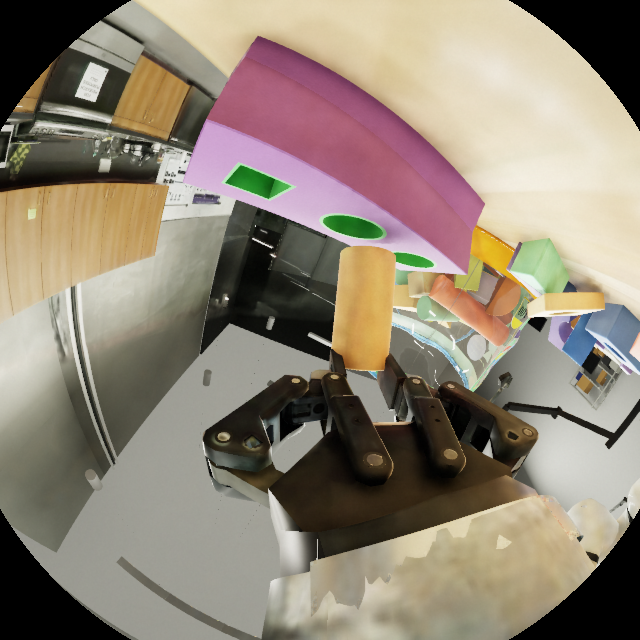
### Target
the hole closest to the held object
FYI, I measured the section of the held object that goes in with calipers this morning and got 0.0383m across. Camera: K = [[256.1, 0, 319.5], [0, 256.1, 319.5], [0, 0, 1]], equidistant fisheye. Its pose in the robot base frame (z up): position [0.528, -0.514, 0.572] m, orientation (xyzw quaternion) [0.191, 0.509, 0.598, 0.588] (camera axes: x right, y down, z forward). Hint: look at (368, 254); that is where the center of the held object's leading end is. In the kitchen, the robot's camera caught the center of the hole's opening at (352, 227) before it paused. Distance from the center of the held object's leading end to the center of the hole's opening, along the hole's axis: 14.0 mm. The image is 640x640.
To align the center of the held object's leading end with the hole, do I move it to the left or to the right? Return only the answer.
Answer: Left
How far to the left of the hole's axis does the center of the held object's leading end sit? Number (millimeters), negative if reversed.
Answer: -13.9
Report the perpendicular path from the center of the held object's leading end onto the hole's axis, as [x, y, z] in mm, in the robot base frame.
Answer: [0.3, -15.5, 0.5]
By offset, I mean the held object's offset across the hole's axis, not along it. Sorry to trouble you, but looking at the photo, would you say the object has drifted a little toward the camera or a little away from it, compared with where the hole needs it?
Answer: away
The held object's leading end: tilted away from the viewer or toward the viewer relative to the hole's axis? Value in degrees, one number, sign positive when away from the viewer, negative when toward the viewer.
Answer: 4
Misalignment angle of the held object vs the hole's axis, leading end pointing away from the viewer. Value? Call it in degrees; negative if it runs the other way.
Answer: 4
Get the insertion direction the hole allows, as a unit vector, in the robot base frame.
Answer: [0.40, -0.02, -0.91]
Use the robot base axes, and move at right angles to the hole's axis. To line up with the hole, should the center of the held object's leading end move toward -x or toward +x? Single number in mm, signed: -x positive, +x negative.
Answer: -0.3
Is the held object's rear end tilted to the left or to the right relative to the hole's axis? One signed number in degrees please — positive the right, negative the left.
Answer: 8
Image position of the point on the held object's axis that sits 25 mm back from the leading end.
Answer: (366, 290)
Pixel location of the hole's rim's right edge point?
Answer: (382, 234)
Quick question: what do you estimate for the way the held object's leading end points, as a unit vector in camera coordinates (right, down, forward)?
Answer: [0.09, -1.00, 0.03]
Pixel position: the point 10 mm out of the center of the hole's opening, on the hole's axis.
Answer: (349, 241)
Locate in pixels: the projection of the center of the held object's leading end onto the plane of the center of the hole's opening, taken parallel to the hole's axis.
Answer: (372, 235)
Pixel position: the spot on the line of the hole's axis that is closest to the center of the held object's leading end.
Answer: (348, 247)
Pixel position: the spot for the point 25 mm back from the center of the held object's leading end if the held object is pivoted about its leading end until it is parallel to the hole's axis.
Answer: (360, 289)
